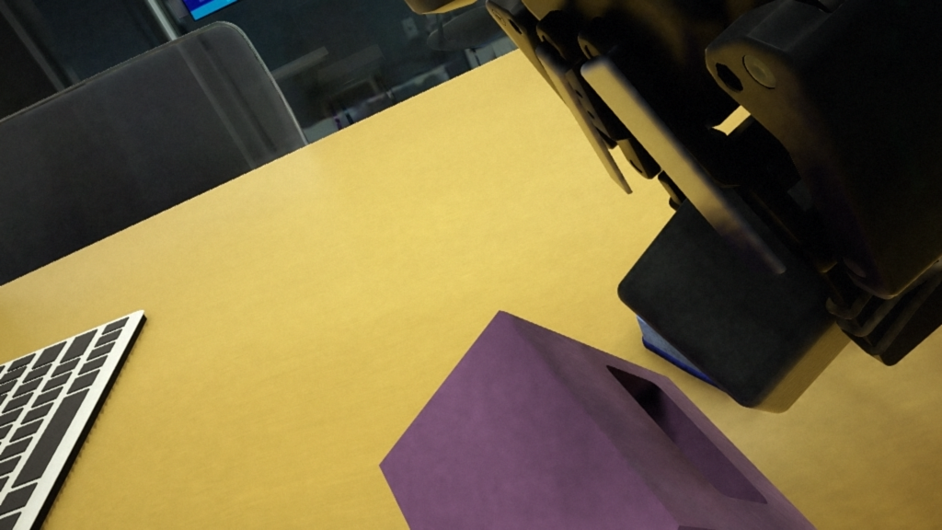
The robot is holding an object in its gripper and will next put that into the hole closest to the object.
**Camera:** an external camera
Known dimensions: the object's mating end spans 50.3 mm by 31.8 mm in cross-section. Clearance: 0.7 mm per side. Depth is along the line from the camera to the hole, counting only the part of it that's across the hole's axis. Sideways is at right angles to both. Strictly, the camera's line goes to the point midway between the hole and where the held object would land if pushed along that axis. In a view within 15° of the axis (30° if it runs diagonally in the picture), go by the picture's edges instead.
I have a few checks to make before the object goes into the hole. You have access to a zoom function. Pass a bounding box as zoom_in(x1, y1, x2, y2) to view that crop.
zoom_in(420, 80, 870, 530)
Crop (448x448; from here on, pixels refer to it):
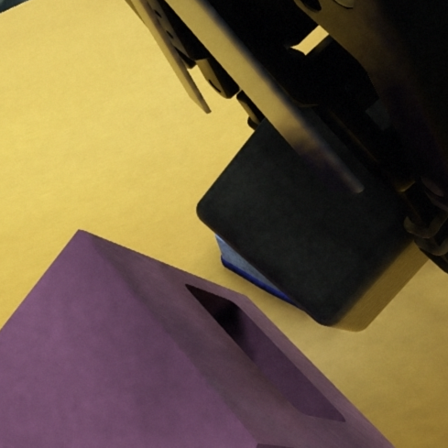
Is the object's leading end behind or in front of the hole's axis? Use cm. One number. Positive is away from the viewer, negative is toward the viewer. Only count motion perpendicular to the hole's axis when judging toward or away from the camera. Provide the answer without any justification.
-0.9
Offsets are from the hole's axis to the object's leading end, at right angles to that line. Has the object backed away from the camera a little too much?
No
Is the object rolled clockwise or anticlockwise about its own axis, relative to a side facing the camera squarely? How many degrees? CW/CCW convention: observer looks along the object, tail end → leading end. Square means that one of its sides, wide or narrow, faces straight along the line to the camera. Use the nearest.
clockwise, 20°
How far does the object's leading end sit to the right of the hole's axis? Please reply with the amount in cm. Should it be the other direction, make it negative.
-1.2
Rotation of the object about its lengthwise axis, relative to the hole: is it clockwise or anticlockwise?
anticlockwise
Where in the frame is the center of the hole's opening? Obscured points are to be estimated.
[262, 349]
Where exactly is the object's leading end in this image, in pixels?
[270, 273]
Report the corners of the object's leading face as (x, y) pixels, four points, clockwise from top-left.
[189, 212], [232, 230], [354, 336], [320, 330]
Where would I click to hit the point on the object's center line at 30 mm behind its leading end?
[341, 189]
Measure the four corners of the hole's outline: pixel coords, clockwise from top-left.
[179, 280], [234, 301], [350, 423], [299, 413]
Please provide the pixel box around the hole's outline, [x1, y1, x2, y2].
[179, 280, 350, 423]
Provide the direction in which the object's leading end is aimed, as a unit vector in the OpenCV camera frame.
[-0.57, 0.79, 0.23]
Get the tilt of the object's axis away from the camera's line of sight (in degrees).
82°
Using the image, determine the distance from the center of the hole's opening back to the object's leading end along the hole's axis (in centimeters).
2.0 cm
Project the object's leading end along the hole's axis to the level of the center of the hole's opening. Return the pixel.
[224, 326]
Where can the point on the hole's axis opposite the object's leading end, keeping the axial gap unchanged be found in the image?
[308, 299]
